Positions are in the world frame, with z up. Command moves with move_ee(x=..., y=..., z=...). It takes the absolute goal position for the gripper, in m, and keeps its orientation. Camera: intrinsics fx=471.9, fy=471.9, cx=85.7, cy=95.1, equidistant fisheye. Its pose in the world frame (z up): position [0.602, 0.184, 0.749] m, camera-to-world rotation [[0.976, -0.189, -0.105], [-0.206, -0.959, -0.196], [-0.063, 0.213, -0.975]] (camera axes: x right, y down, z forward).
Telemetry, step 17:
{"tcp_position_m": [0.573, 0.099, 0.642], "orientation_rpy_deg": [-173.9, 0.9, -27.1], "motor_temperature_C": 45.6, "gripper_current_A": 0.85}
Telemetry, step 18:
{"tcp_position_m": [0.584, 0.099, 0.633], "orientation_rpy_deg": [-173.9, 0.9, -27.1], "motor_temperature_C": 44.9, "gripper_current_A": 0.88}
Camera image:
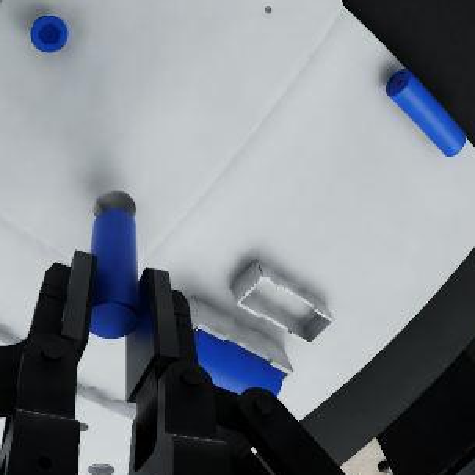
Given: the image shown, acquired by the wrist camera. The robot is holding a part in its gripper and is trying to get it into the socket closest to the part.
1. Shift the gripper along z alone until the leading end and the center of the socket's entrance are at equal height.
move_ee(x=0.584, y=0.099, z=0.620)
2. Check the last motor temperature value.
44.9 C
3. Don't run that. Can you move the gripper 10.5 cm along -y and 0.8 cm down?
move_ee(x=0.584, y=-0.006, z=0.625)
